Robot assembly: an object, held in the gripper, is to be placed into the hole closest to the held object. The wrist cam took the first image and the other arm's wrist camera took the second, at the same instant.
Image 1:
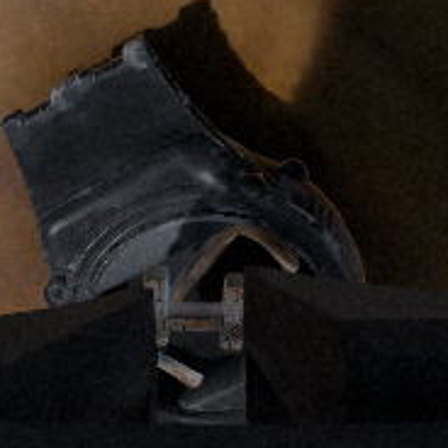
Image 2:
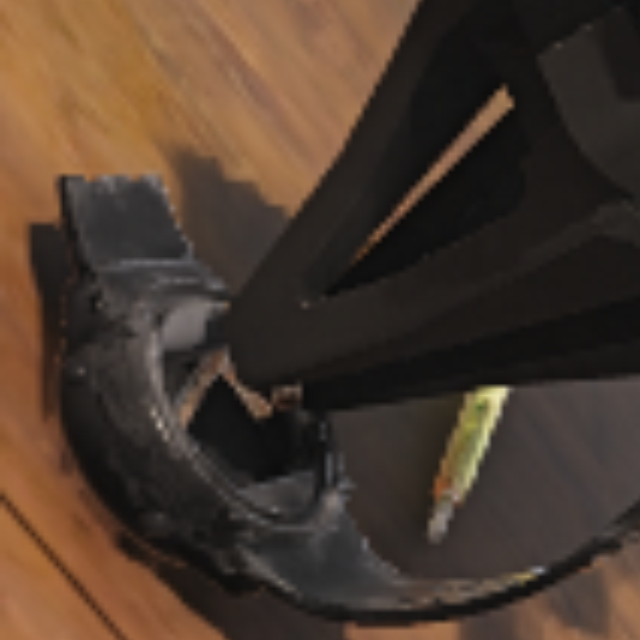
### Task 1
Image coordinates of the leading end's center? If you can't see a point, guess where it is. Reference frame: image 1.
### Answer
(195, 302)
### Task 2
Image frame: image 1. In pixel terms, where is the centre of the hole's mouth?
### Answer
(209, 326)
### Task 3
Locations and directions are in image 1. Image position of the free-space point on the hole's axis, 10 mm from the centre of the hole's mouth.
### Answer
(209, 367)
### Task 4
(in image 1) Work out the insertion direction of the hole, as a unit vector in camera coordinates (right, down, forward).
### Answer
[-0.03, -0.50, 0.87]
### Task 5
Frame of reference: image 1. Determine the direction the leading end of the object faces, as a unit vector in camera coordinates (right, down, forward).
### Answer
[-0.03, -0.60, 0.80]
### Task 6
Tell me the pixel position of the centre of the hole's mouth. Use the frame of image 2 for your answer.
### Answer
(246, 408)
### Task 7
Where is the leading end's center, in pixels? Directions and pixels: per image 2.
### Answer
(253, 357)
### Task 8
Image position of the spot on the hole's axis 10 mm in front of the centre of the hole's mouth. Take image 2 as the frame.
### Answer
(303, 381)
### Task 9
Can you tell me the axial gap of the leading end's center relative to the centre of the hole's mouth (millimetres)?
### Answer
3.7 mm
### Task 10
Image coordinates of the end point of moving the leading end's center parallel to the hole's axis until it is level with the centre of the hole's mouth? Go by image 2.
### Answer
(232, 367)
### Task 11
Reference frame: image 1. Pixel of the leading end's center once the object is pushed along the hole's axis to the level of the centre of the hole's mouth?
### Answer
(196, 288)
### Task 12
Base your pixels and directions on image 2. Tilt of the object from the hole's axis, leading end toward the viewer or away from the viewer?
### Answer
Away
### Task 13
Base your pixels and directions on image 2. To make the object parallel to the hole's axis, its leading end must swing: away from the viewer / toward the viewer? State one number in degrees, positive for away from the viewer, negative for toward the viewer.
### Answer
-4
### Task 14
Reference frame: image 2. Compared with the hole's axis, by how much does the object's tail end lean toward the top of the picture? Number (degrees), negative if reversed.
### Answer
-6
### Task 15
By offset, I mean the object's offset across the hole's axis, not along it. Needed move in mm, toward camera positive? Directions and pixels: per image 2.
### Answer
2.7 mm
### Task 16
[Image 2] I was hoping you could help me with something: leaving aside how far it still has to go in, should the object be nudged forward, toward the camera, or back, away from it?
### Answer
forward
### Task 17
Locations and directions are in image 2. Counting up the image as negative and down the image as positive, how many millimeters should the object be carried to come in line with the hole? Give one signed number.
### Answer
+6.6 mm
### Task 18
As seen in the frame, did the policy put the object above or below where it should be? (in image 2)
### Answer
Above
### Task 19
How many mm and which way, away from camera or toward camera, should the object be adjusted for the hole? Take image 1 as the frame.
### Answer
6.8 mm away from the camera.
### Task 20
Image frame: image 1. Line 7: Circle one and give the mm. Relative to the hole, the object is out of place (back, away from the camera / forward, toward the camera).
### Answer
Forward, toward the camera, 6.8 mm
